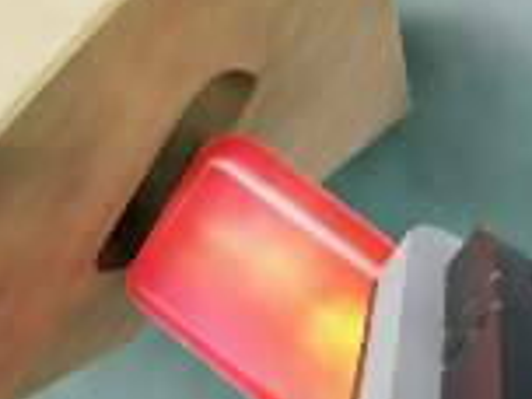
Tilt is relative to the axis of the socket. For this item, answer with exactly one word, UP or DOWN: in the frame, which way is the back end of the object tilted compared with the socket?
UP

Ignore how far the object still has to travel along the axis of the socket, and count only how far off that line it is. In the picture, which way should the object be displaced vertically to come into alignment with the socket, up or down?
Up
